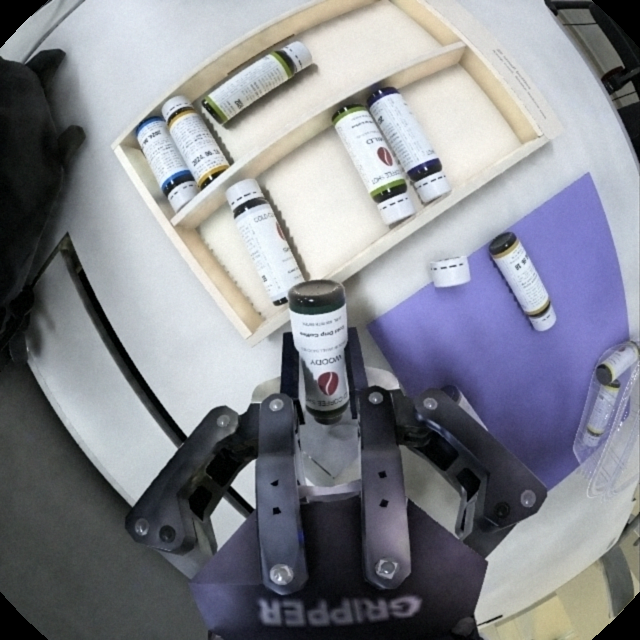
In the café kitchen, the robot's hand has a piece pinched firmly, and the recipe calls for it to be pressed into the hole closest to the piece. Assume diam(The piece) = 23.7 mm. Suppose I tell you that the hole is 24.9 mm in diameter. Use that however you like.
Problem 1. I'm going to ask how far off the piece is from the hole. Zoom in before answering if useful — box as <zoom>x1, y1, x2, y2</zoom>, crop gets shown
<zoom>150, 250, 440, 540</zoom>
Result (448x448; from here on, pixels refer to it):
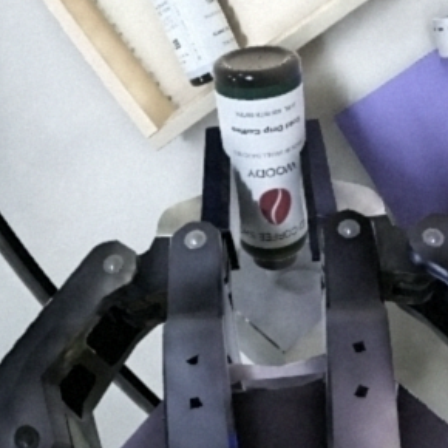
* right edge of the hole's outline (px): [332, 261]
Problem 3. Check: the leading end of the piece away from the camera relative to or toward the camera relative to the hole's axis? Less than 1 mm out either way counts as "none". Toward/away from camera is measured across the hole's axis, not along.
toward
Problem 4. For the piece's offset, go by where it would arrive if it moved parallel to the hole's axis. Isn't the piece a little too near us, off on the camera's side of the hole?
Yes
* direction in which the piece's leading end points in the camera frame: [0.09, 0.90, 0.43]
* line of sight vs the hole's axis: 41 degrees
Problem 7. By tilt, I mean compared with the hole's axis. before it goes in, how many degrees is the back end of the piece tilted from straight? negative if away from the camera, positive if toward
-3°
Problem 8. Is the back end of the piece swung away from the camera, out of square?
Yes
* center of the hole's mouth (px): [298, 265]
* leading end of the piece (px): [275, 253]
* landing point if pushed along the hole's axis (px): [278, 277]
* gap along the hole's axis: 13.2 mm
